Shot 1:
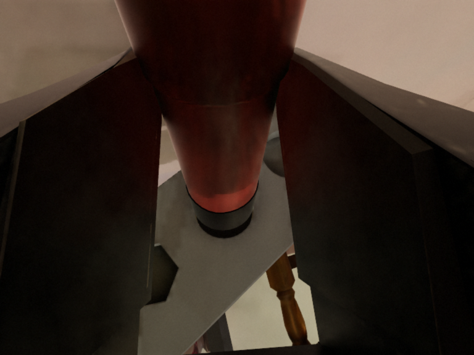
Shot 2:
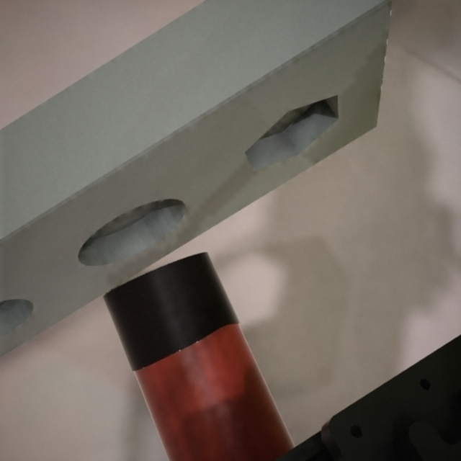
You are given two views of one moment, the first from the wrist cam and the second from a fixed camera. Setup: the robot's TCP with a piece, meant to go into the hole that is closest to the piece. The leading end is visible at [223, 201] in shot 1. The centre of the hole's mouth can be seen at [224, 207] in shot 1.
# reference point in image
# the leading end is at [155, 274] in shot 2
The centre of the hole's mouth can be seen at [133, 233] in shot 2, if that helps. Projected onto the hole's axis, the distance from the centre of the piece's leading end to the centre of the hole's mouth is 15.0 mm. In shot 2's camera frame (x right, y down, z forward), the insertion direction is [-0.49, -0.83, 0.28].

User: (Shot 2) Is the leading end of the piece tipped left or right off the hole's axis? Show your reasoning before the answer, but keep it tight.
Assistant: Leading end at [155, 274]
50 mm back along its center line: [220, 426]
If it were straight, that would be at [236, 421]
The difference has a component of 16.8 px left
At about 3.45 px/mm, that's 16.8 / 3.45 = 4.9 mm
Its back end leans asin(4.9 / 50) = 6° that way, so its leading end points right
Answer: Right
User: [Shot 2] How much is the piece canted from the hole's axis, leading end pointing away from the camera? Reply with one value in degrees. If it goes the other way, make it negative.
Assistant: -11
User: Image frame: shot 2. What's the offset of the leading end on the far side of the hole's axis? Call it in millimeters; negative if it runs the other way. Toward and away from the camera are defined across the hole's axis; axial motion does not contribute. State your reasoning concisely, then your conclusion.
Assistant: Shot 2: leading end at [155, 274], hole at [133, 233]
Shot 1: leading end at [223, 201], hole at [224, 207]
Let g be the gap along the axis, d the offset away from shot 2's camera, and s the offset to the right in shot 2
s ≈ 0.1 mm
In shot 2 it looks 14.3 mm out along the axis: 0.94 g + 0.34 d = 14.3
In shot 1 it looks 3.7 mm out along the axis: 0.23 g + 0.86 d - 0.46 s = 3.7
Solving: g = 15.1 mm, d = 0.3 mm
Answer: 0.3
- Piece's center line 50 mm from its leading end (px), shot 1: [220, 144]
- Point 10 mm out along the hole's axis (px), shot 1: [224, 204]
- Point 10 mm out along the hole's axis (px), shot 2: [148, 260]
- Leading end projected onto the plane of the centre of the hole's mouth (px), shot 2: [134, 233]
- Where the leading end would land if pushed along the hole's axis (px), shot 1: [223, 207]
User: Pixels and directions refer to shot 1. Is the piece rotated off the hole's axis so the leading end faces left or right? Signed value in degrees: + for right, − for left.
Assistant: 1
